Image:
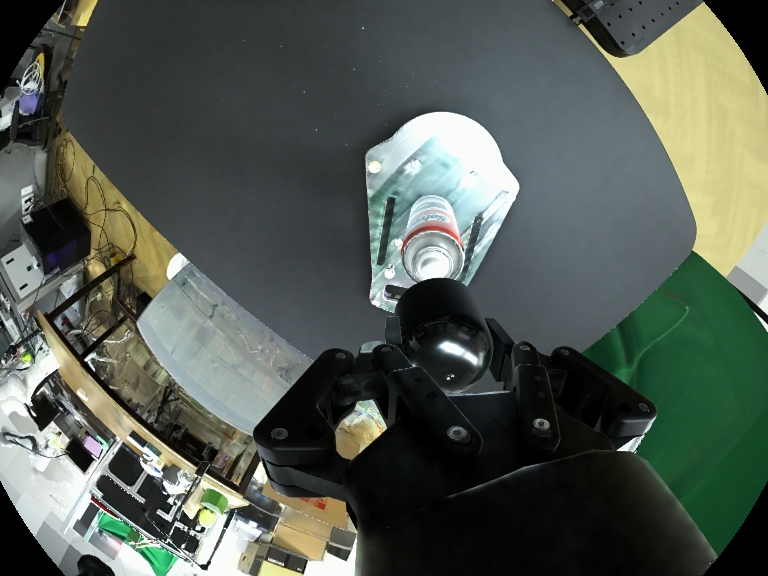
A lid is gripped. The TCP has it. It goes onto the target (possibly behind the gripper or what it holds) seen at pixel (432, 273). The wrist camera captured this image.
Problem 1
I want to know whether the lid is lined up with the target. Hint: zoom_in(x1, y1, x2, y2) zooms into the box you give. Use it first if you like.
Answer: zoom_in(350, 230, 510, 390)
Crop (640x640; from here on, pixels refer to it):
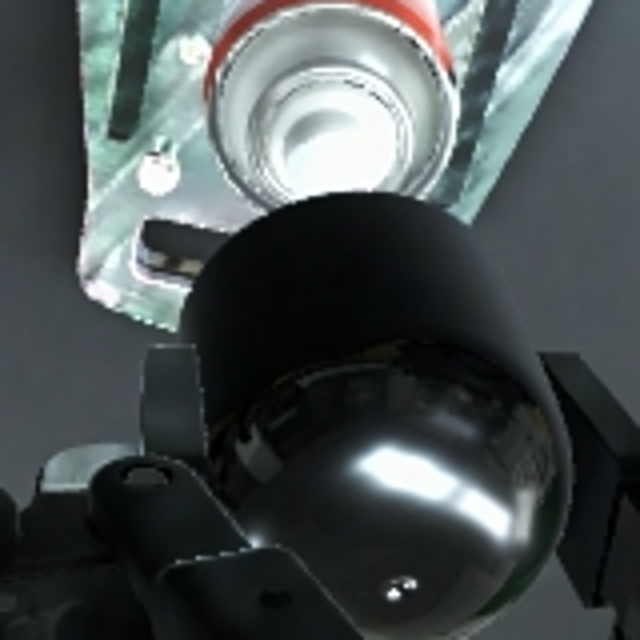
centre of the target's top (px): (331, 175)
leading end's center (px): (346, 339)
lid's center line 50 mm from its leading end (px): (396, 575)
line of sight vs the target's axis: 26 degrees
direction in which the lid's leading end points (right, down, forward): [0.02, -0.50, 0.86]
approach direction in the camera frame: [0.15, -0.48, 0.87]
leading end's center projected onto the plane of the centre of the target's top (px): (345, 220)
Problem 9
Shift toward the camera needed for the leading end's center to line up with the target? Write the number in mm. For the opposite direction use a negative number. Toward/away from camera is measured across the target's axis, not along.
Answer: 9
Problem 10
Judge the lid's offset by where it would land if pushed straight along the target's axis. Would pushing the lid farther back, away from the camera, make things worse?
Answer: Yes
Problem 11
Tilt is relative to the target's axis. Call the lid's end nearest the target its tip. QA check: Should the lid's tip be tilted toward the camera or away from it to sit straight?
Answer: The tip should be tilted 2° away from the camera.
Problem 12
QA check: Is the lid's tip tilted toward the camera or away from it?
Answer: The tip is tilted 2° toward the camera.
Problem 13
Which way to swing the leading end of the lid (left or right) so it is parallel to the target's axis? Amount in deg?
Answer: right, 7 degrees
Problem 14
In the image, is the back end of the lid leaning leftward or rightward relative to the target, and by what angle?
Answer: Rightward, 7°
